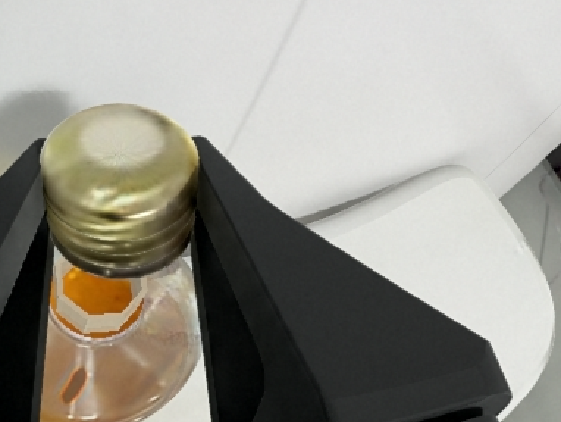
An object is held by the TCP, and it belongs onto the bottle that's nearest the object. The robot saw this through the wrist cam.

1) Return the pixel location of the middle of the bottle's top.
x=101, y=277
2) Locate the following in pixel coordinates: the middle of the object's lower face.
x=121, y=216
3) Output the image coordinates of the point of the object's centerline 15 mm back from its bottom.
x=121, y=168
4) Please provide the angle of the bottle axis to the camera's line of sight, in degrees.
19 degrees
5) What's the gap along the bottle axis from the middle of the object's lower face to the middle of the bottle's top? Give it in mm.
34.1 mm
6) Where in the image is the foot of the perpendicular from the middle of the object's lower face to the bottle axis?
x=119, y=224
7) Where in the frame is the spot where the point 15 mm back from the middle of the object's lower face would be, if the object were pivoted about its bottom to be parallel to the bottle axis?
x=132, y=182
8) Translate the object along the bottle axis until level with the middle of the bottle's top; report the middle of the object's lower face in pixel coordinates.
x=103, y=271
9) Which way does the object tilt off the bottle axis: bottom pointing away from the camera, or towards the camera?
towards
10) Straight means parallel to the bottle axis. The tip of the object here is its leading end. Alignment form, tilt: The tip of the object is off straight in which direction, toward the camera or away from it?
The tip is off straight by 9° toward the camera.
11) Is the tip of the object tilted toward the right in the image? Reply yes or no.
yes
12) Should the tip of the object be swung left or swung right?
It should be swung left.
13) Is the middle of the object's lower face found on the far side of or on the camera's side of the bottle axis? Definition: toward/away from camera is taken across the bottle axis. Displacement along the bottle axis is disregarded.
far side
